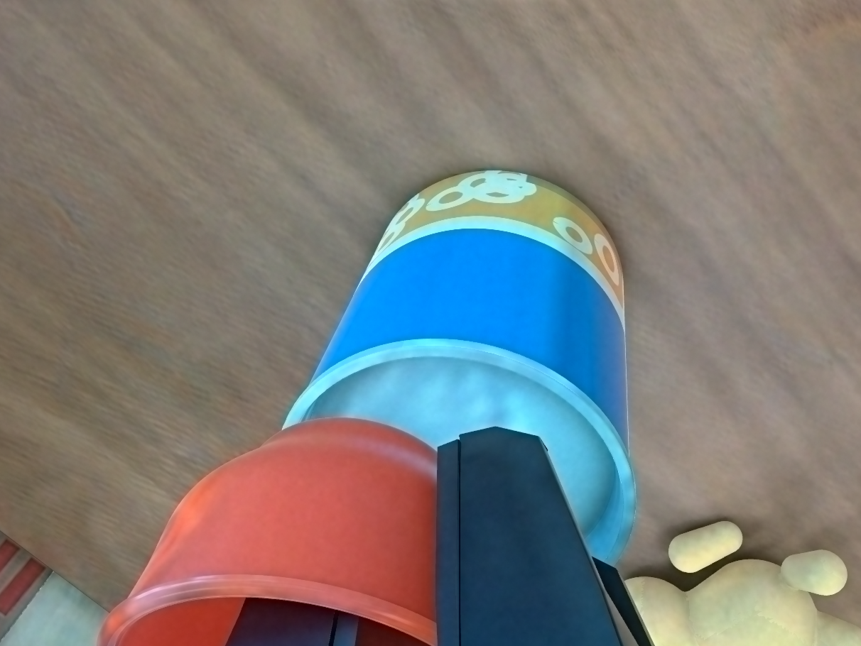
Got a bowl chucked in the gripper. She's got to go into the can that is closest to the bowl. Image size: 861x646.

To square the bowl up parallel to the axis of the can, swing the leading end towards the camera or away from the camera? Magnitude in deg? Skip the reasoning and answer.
away, 9°
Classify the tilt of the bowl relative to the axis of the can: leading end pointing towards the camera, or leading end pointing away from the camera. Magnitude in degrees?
towards, 9°
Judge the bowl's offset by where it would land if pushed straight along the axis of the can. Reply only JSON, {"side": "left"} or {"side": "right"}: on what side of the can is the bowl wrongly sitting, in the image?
{"side": "left"}
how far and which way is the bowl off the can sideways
13.9 mm left
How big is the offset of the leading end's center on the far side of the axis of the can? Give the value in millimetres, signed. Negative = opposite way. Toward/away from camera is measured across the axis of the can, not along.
-23.6
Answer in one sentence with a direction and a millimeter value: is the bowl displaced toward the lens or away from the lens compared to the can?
It is displaced 23.6 mm toward the lens.
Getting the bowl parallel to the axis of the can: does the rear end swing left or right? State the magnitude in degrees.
left, 4°
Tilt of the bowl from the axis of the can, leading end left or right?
left
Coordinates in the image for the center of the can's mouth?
(450, 499)
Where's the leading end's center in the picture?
(361, 481)
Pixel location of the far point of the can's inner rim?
(416, 608)
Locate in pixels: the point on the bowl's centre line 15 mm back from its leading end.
(338, 576)
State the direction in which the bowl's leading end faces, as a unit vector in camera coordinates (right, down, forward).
[0.13, -0.66, 0.74]
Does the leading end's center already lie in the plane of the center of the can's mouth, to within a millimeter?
no
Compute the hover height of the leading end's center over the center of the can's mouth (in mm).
26.5 mm
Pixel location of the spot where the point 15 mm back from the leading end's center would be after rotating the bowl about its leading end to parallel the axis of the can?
(333, 562)
